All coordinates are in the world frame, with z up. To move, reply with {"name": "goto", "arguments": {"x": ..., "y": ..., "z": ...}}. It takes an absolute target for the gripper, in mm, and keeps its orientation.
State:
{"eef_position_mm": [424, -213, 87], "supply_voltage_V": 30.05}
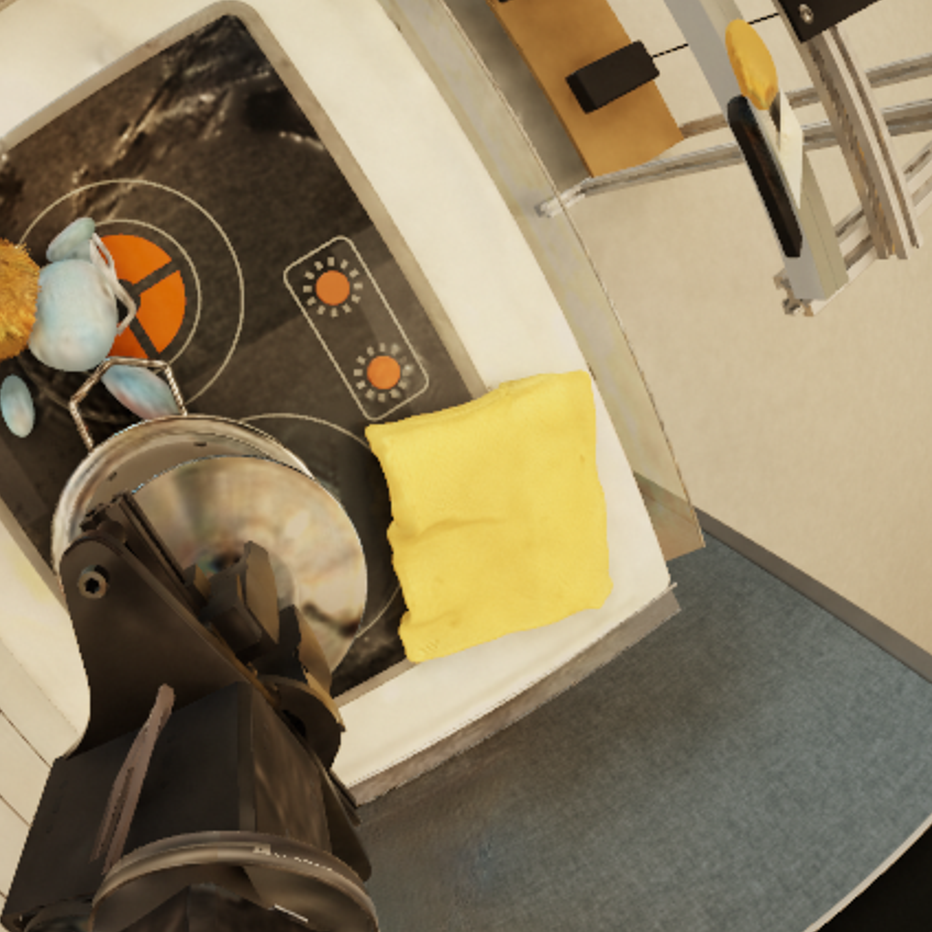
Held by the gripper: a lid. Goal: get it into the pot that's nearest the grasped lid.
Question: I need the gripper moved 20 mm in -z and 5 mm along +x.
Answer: {"name": "goto", "arguments": {"x": 429, "y": -213, "z": 67}}

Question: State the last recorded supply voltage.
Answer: 30.05 V
